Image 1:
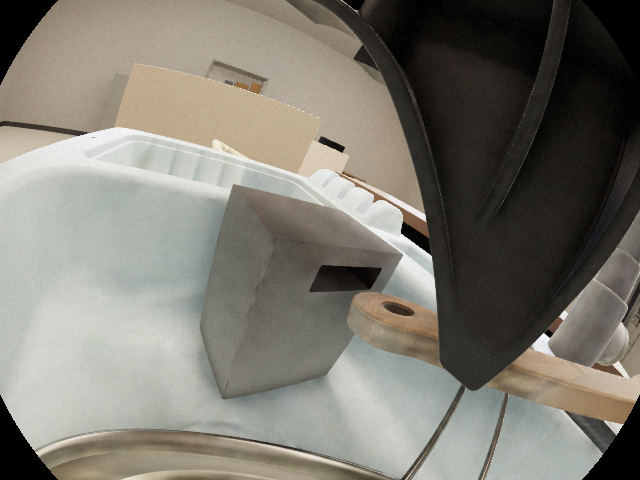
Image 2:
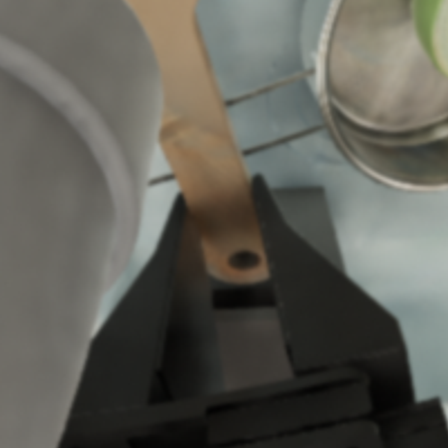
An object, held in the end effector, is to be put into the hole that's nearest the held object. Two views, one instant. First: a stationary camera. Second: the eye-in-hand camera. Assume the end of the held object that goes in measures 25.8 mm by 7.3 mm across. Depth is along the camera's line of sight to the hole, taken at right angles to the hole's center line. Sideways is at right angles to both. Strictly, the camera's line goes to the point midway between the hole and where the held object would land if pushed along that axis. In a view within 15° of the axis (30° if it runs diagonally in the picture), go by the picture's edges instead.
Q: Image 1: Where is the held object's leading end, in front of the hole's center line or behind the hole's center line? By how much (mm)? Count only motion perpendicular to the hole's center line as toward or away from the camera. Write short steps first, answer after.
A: Image 1: leading end at (355, 303), hole at (349, 279)
Image 2: leading end at (253, 273), hole at (256, 297)
Let g be the gap along the axis, d the offset away from image 1's camera, and s the offset to the right in image 1
s ≈ -3.9 mm
In image 1 it looks 6.4 mm out along the axis: 0.84 g + 0.55 d + 0.02 s = 6.4
In image 2 it looks -1.1 mm across the axis (right is positive): -0.9 d - 0.43 s = -1.1
Solving: g = 5.7 mm, d = 3.1 mm
Answer: 3.1 mm behind
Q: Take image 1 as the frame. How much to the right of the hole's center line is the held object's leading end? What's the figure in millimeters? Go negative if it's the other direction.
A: -3.9
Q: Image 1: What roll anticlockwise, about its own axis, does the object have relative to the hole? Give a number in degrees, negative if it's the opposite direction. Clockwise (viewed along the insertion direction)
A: -1
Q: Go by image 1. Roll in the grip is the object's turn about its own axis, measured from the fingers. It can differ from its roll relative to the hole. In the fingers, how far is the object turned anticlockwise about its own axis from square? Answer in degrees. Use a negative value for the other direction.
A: -3
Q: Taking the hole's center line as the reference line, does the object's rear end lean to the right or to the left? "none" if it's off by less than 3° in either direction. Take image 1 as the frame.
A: right
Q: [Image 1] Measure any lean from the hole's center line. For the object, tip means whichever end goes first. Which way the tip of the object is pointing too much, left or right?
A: It points too much to the left.
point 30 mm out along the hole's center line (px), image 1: (419, 347)
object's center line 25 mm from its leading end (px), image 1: (431, 336)
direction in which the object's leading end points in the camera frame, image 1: [-0.77, -0.26, 0.58]
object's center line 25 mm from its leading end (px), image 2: (234, 227)
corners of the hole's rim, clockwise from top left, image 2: (211, 289), (299, 285), (303, 305), (212, 309)
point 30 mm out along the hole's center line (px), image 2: (257, 221)
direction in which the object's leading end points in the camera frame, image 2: [0.22, 0.75, 0.62]
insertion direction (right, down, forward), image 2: [0.00, 0.92, 0.40]
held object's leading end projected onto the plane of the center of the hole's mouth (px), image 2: (253, 287)
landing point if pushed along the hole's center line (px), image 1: (344, 291)
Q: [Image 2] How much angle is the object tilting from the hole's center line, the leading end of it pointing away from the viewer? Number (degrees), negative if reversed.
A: 16
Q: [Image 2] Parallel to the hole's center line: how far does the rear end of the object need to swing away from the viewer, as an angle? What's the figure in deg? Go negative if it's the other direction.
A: 16
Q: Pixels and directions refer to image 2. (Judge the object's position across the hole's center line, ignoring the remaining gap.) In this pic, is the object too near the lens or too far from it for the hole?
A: Too far
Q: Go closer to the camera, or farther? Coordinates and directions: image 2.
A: Closer.
